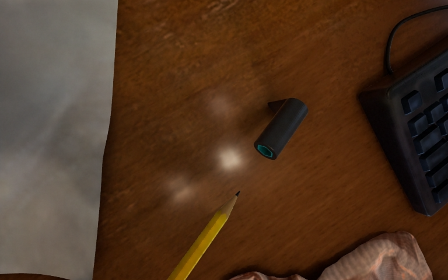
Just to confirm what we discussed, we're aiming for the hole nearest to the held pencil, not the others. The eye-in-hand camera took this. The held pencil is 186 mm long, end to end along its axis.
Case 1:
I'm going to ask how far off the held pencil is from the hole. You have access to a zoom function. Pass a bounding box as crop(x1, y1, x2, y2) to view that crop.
crop(170, 110, 310, 250)
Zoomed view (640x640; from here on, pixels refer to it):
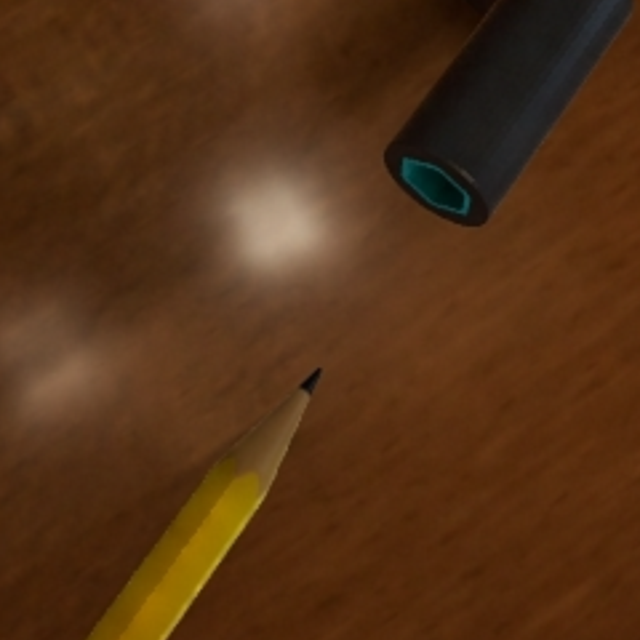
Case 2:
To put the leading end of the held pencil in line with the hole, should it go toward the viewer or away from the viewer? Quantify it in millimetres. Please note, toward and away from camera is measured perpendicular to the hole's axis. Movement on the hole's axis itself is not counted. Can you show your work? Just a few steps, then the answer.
Leading end at (321, 368), hole at (435, 186)
Gap along the axis ≈ 29.3 mm
Pushed straight in, it lands at (438, 205)
Its miss has a component of 13.4 px away from the viewer
Scale that way ≈ 2.8 px/mm
Offset = 13.4 / 2.8 = 4.8 mm
So: Toward, 4.8 mm
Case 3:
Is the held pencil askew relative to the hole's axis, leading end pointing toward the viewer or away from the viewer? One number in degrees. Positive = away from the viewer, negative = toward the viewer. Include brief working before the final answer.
If it were straight, the held pencil would be seen about 77° from end-on
It's seen about 67° from end-on
Its tail end leans 77 - 67 = 10° toward the viewer, so its leading end points away from the viewer
So: 10
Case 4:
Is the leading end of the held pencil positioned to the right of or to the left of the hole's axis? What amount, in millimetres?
Right, 1.9 mm
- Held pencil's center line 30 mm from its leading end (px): (187, 554)
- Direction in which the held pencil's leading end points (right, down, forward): [0.57, -0.65, 0.50]
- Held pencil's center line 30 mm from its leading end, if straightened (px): (184, 558)
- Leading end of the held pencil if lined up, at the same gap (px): (314, 352)
